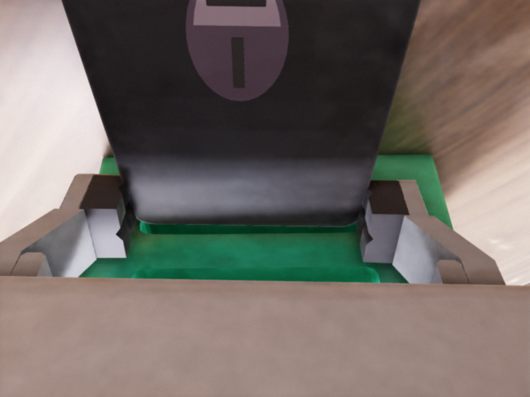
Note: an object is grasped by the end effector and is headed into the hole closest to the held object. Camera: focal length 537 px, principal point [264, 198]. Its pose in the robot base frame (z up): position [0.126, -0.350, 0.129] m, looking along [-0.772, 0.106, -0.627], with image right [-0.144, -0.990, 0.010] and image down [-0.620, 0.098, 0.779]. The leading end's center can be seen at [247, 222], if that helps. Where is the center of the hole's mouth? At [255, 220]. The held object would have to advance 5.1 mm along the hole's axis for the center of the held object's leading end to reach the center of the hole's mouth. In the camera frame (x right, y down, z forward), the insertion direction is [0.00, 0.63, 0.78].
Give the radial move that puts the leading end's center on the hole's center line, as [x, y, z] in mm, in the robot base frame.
[-0.3, -2.2, -4.2]
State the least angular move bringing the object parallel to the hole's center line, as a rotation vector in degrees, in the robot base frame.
[0, 3, 1]
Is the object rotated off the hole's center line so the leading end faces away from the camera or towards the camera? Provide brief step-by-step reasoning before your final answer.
Leading end at [247, 222]
50 mm back along its center line: [243, 102]
If it were straight, that would be at [241, 93]
The difference has a component of 8.7 px towards the camera
At about 2.89 px/mm, that's 8.7 / 2.89 = 3.0 mm
Its rear end leans asin(3.0 / 50) = 3° that way, so its leading end points away from the camera
Answer: Away
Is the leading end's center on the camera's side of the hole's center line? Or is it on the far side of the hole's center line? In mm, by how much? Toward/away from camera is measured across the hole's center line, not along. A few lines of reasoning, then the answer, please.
Leading end at [247, 222], hole at [255, 220]
Gap along the axis ≈ 5.1 mm
Pushed straight in, it lands at [247, 231]
Its miss has a component of 10.6 px towards the camera
Scale that way ≈ 2.59 px/mm
Offset = 10.6 / 2.59 = 4.1 mm
Answer: Camera's side, 4.1 mm
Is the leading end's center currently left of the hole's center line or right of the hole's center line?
Left
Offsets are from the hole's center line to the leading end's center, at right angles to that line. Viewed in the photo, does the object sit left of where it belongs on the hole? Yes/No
Yes
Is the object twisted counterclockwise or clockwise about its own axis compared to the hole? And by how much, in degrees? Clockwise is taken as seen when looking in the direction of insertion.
Clockwise, 1 degree
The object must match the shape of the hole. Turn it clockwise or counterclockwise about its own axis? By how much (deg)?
Counterclockwise, 1 degree
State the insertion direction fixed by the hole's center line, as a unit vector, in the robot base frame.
[-0.99, 0.14, 0.00]
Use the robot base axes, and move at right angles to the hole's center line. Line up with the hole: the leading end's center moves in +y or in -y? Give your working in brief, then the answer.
Move right ≈ 2.4 mm, along [-0.14, -0.99, -0.04]
Move away from the camera ≈ 4.1 mm, along [0.01, 0.04, -1.00]
y: 2.4 × -0.99 + 4.1 × 0.04 = -2.2 mm
Answer: -y
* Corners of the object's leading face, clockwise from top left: [145, 215], [350, 218], [351, 229], [143, 226]
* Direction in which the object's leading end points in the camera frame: [-0.01, 0.58, 0.82]
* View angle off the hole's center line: 36 degrees
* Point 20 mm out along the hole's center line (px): [254, 179]
